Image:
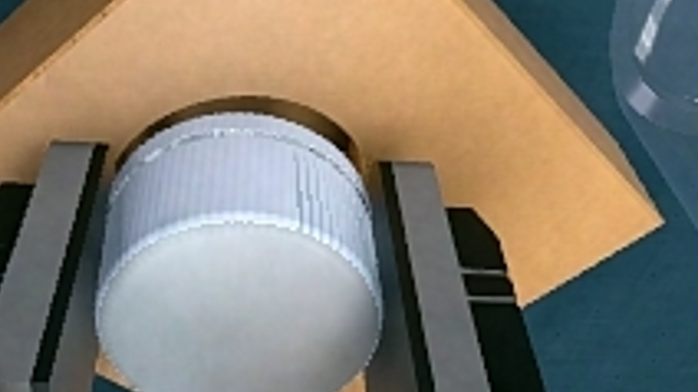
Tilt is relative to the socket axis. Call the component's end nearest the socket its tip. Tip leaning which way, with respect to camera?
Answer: Away from the camera.
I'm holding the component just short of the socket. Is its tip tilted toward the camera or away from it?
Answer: Away from the camera.
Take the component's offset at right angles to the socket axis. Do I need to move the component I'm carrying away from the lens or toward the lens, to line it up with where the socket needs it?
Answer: I need to move it away from the lens.
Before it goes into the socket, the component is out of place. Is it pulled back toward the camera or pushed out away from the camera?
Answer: Pulled back
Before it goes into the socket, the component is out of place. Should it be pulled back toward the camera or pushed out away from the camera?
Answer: Pushed out
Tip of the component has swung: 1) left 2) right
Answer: 2
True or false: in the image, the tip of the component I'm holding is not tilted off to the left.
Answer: True
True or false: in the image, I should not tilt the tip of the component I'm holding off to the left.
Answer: False
